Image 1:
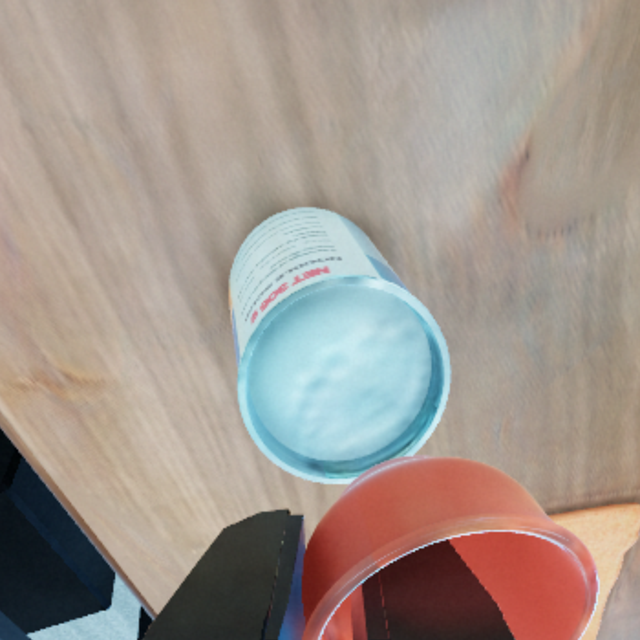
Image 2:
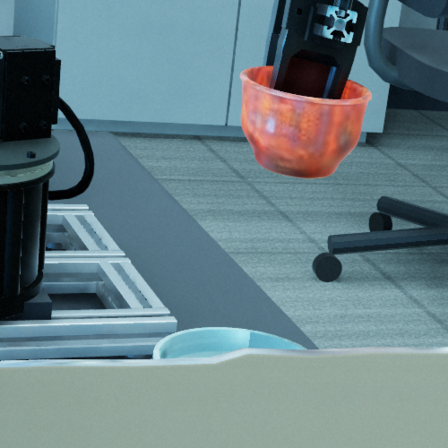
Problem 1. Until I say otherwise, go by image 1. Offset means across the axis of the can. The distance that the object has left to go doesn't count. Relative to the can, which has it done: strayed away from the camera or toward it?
toward

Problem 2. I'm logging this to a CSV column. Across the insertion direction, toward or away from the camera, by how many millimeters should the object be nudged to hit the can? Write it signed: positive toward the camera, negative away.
-12.9
